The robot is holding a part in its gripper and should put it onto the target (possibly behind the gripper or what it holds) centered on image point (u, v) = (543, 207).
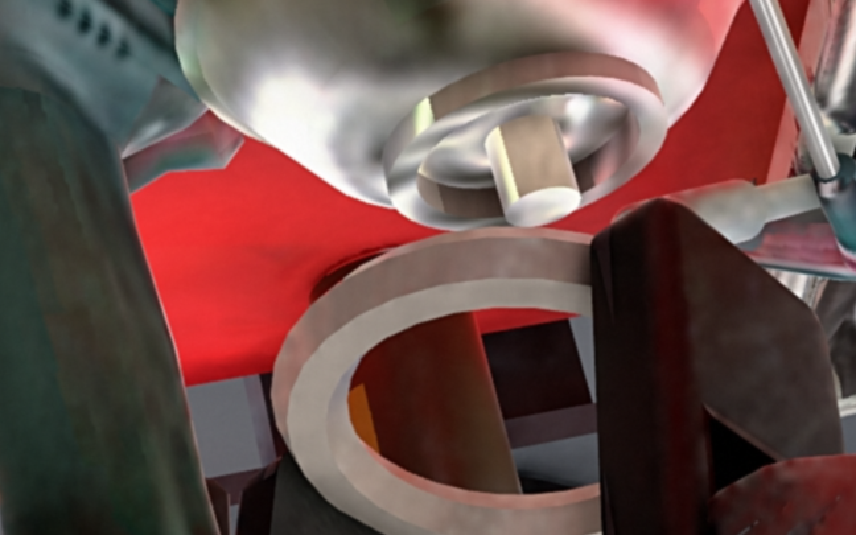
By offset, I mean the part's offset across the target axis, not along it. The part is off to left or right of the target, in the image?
Left

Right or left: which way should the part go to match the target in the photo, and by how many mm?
Right, 7.0 mm

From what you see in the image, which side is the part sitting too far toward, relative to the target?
The left

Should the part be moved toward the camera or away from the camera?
away from the camera

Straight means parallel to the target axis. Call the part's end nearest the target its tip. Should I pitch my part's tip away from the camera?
No.

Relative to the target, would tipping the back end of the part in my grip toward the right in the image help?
Yes

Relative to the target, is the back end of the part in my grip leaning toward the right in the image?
No

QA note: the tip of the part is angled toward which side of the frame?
Right
